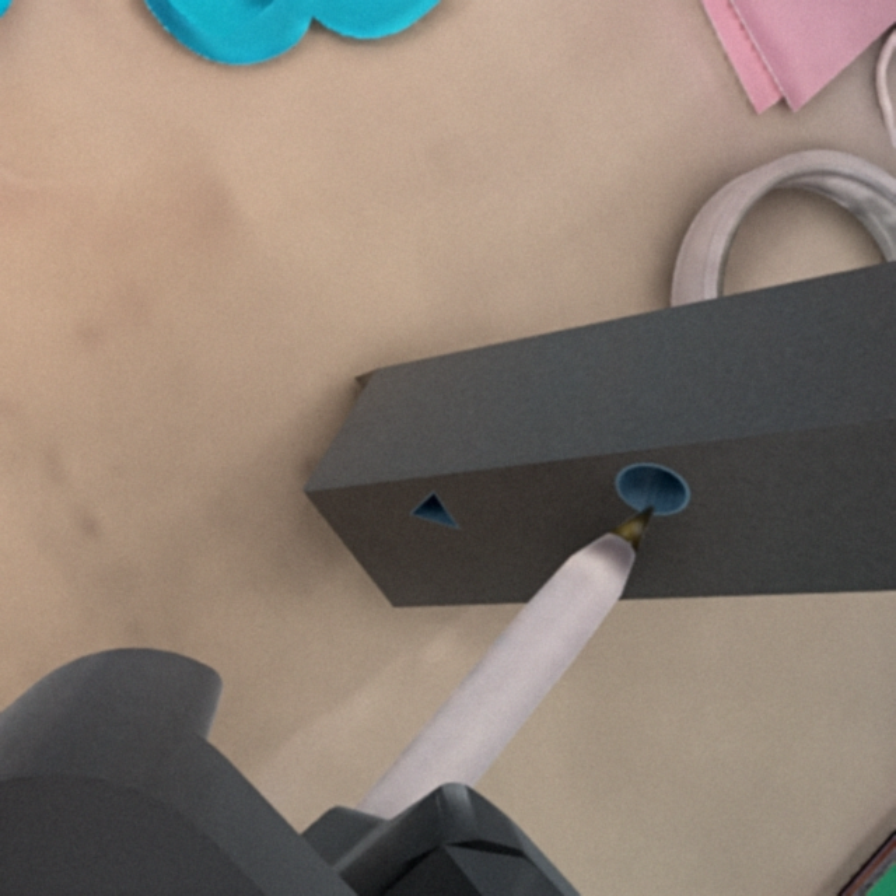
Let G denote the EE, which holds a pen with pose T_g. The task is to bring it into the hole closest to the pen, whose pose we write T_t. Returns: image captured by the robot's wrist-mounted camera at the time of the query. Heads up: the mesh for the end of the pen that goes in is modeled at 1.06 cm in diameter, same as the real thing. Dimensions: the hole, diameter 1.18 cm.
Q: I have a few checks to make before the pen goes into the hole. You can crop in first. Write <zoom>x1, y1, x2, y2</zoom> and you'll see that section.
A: <zoom>440, 390, 750, 700</zoom>
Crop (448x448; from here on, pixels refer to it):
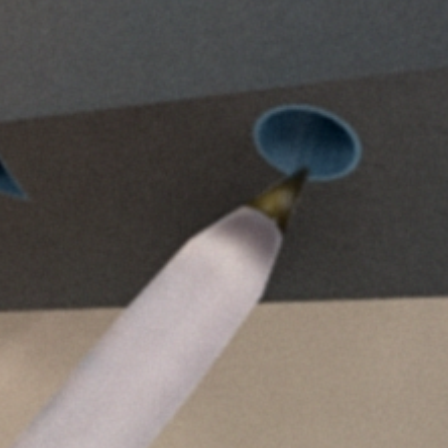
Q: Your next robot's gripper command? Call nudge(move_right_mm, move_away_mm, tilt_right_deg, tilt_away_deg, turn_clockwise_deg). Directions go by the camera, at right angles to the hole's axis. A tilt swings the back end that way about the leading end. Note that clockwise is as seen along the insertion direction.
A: nudge(-0.8, 4.3, 18, -6, 0)
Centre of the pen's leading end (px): (306, 168)
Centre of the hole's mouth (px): (306, 143)
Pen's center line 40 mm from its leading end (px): (95, 426)
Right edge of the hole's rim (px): (354, 158)
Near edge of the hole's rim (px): (316, 111)
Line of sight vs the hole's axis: 48.4 degrees
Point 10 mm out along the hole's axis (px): (287, 205)
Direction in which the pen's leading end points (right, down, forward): [0.63, -0.63, 0.46]
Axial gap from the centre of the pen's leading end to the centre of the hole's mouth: 7.5 mm
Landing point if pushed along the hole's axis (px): (320, 122)
